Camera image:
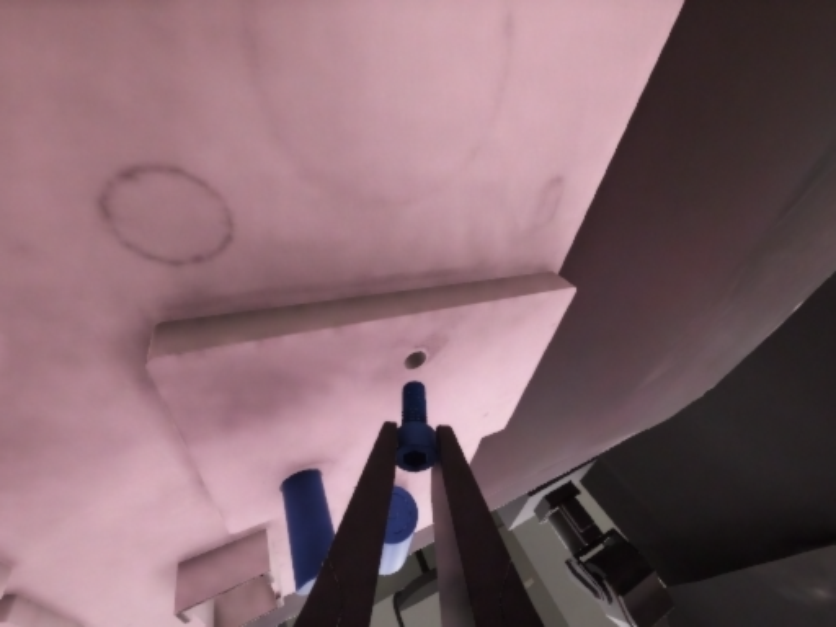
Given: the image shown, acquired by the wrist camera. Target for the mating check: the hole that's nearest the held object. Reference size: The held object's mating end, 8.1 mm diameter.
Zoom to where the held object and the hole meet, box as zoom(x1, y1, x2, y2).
zoom(330, 310, 500, 480)
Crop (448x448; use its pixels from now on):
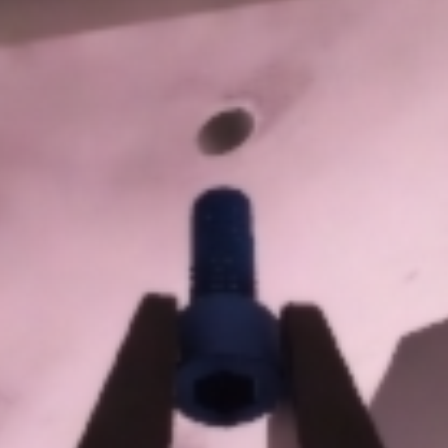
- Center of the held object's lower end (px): [221, 206]
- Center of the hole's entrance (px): [226, 133]
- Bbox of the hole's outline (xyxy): [196, 109, 254, 156]
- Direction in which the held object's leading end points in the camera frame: [-0.02, -0.50, 0.86]
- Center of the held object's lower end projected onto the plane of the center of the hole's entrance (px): [195, 159]

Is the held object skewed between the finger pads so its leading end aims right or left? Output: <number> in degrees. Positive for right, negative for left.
1

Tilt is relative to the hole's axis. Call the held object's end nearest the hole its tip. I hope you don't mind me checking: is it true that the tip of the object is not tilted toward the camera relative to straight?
Yes

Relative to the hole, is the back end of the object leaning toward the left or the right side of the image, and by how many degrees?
Toward the left side, 19 degrees

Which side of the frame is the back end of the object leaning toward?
Left
